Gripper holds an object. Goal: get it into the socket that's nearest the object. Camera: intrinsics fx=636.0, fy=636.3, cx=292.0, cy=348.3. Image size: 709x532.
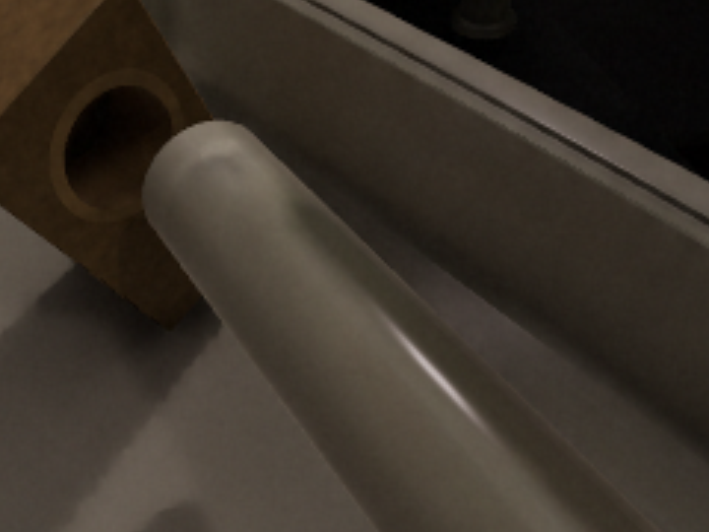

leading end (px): (205, 184)
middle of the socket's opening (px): (121, 150)
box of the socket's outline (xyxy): [64, 85, 172, 209]
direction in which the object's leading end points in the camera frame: [-0.53, -0.66, 0.53]
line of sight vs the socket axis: 43°
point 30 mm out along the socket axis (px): (216, 215)
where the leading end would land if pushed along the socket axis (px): (131, 135)
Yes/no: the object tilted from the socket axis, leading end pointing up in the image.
yes
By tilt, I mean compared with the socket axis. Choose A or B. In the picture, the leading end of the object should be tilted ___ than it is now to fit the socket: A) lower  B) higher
A
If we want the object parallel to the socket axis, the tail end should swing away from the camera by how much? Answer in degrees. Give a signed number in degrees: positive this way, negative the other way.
+9
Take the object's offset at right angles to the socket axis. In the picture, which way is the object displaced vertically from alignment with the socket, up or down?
Up
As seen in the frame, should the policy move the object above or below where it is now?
Below
